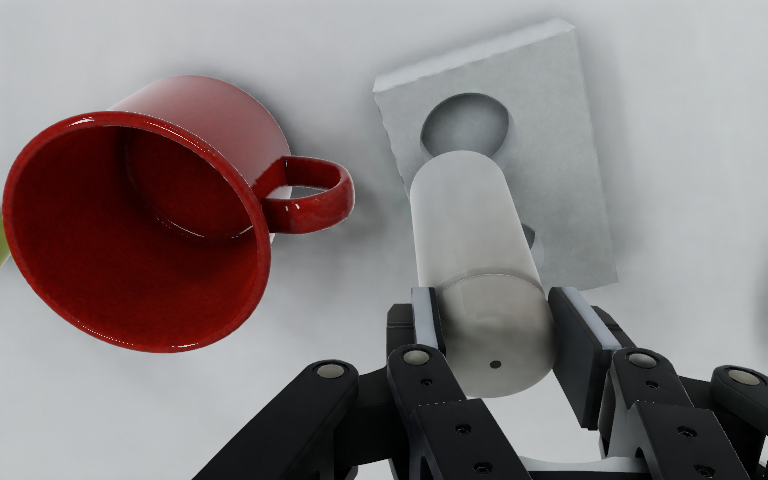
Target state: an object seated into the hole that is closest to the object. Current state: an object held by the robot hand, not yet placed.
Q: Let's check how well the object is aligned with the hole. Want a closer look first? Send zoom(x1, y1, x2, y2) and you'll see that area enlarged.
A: zoom(210, 0, 680, 470)
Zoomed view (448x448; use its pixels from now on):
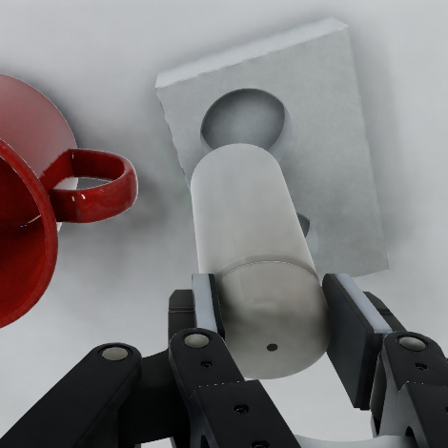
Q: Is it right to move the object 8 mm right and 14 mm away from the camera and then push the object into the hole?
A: No. That move goes the wrong way. Swing the object's tail end 11° towards the camera, pivoting on its leading end. Move the object 8 mm right and 14 mm towards the camera. Then slide it straight in.
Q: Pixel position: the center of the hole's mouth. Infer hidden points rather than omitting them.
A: (245,134)
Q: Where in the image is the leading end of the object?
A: (235,180)
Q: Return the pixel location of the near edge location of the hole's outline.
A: (236,89)
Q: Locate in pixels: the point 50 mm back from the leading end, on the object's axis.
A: (253,262)
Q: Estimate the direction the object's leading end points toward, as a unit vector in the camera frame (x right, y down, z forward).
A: [-0.02, -0.62, 0.78]
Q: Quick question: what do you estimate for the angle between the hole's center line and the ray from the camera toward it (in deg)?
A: 19°
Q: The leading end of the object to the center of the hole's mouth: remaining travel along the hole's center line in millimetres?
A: 12 mm
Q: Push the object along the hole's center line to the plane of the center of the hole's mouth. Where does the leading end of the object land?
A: (233,170)
